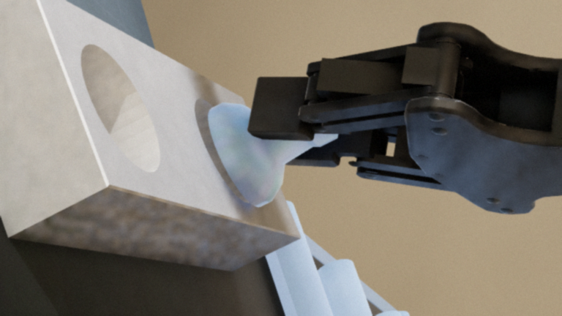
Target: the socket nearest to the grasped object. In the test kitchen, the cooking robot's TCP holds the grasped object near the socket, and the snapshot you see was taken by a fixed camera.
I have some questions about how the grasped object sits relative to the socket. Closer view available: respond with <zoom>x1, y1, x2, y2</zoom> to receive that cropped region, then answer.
<zoom>90, 56, 350, 316</zoom>
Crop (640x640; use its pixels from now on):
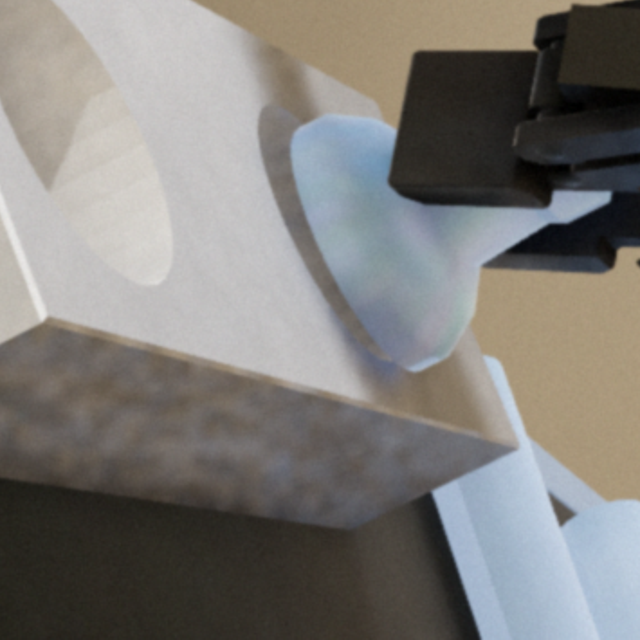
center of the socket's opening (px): [332, 232]
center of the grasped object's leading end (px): [360, 249]
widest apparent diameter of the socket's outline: 285 px
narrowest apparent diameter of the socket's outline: 75 px
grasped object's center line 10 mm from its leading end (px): [427, 215]
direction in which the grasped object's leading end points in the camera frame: [-0.87, 0.43, 0.23]
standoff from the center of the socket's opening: 2.7 mm
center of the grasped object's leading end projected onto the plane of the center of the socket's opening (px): [343, 257]
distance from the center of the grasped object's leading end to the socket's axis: 3.8 mm
